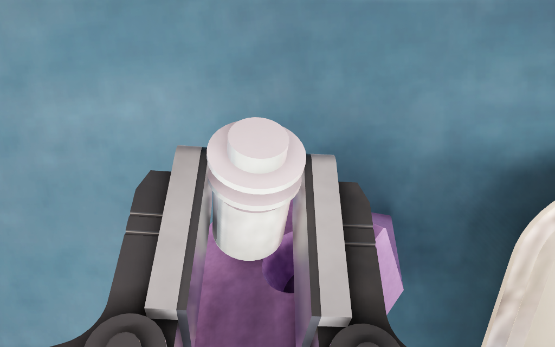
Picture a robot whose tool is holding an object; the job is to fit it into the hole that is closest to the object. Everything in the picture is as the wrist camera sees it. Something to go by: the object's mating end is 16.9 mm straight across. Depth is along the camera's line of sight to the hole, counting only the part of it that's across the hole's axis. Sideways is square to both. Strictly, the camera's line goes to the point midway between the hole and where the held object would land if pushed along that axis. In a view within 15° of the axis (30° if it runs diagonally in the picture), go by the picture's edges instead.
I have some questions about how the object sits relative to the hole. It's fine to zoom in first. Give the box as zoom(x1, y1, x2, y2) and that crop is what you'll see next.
zoom(40, 7, 380, 347)
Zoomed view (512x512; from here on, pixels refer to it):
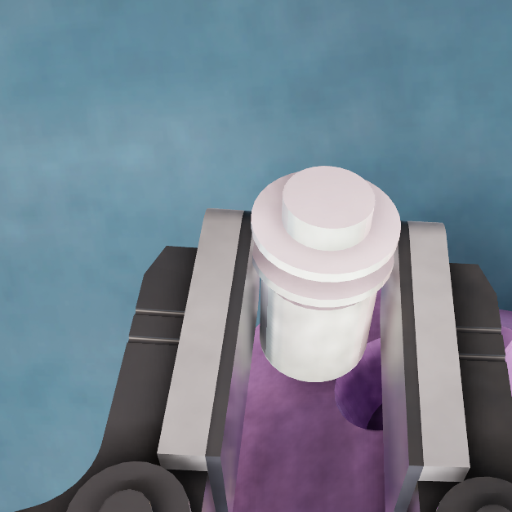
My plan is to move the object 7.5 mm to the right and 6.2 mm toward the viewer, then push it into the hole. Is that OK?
Not yet. Swing the object's rear end 22° to the left and 13° away from the viewer, pivoting on its leading end. Then make that move, and slide it straight in.
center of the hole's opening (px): [387, 380]
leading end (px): [312, 342]
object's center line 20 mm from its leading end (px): [322, 256]
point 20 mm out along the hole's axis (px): [347, 302]
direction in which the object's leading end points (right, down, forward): [-0.11, 0.69, 0.72]
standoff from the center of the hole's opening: 10.0 mm
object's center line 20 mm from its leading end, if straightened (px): [262, 257]
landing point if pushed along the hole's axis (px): [334, 378]
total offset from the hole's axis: 9.7 mm
